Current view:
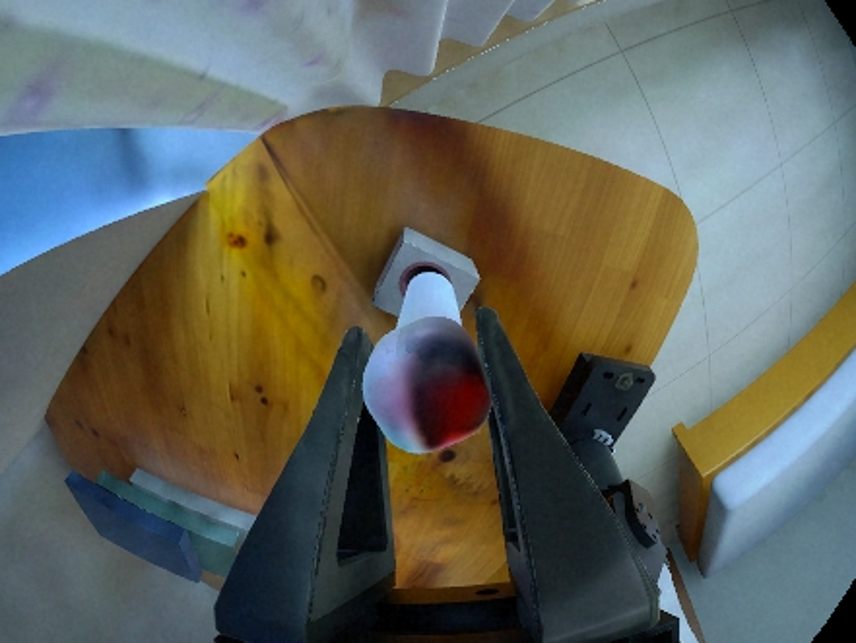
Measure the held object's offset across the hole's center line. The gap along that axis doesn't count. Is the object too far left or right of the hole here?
right

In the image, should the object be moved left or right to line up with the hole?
Left

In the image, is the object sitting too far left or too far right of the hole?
Right

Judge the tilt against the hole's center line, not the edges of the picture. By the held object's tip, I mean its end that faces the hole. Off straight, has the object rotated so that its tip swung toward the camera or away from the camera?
Away from the camera

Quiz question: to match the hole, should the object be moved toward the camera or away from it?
Away from it

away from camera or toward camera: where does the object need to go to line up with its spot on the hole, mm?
away from camera, 5.0 mm
